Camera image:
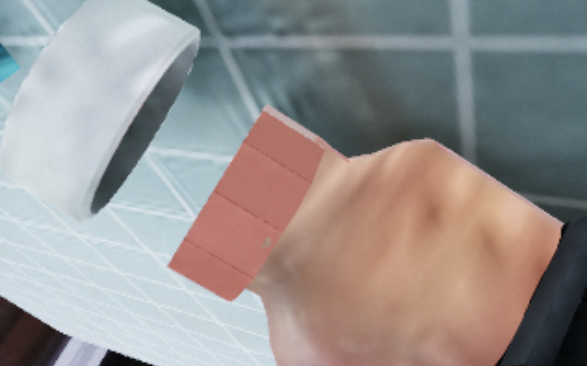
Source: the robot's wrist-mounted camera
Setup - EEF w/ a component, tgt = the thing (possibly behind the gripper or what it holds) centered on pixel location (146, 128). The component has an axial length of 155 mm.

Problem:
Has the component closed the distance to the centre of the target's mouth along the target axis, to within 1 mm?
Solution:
No
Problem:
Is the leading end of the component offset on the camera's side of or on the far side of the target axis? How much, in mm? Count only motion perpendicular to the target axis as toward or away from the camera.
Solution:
Can't tell exactly from this view: somewhere between 8 mm to the camera's side and 3 mm to the far side. I'd look again from closer, or from another side.
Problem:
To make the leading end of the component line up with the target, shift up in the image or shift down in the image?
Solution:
Up
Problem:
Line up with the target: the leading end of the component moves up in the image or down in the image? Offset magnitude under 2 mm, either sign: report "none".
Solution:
Up
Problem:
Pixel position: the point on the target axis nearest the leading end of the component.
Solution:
x=222, y=172
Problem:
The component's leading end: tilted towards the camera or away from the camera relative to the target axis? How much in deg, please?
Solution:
Away, 1 degree
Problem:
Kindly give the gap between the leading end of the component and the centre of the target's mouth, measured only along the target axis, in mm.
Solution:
17 mm
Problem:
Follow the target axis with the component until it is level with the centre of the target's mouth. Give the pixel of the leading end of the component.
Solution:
x=137, y=138
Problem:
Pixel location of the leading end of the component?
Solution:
x=215, y=184
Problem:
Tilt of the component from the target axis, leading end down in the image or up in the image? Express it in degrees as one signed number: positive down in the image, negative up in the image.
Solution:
-1
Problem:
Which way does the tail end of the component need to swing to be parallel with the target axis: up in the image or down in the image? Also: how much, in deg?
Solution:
Up, 1 degree
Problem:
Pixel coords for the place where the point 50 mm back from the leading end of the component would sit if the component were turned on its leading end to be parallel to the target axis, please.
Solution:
x=427, y=306
